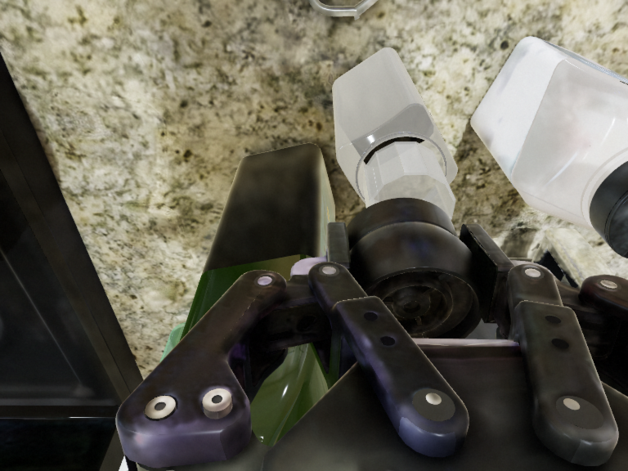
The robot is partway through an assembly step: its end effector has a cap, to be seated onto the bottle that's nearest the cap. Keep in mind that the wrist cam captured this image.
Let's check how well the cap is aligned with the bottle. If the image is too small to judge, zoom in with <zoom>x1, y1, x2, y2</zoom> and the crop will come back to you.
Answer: <zoom>250, 60, 530, 340</zoom>
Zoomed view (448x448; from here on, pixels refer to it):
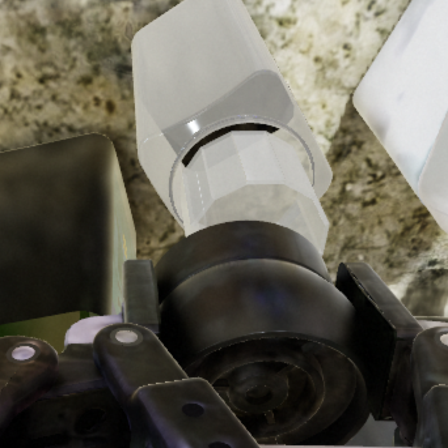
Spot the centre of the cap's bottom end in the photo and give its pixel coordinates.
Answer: (235, 294)
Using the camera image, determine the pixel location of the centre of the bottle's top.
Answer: (257, 240)
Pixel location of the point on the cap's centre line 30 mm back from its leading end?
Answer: (255, 379)
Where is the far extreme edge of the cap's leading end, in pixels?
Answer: (252, 355)
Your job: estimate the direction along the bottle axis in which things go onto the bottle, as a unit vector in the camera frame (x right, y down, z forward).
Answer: [0.02, -0.60, 0.80]
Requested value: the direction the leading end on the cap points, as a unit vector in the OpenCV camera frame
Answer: [0.00, -0.63, 0.78]
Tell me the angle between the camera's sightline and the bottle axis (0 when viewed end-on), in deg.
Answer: 35°
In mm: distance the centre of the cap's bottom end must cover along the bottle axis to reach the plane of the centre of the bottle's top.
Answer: 28.6 mm
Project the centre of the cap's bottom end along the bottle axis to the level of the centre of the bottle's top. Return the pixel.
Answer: (221, 234)
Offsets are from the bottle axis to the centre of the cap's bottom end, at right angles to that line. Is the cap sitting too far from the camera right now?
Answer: No
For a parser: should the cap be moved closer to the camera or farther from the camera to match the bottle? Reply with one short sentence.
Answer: It should be moved farther from the camera.
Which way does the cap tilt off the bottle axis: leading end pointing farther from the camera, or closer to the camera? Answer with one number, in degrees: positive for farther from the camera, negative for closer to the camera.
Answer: -2
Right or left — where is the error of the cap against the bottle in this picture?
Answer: Left
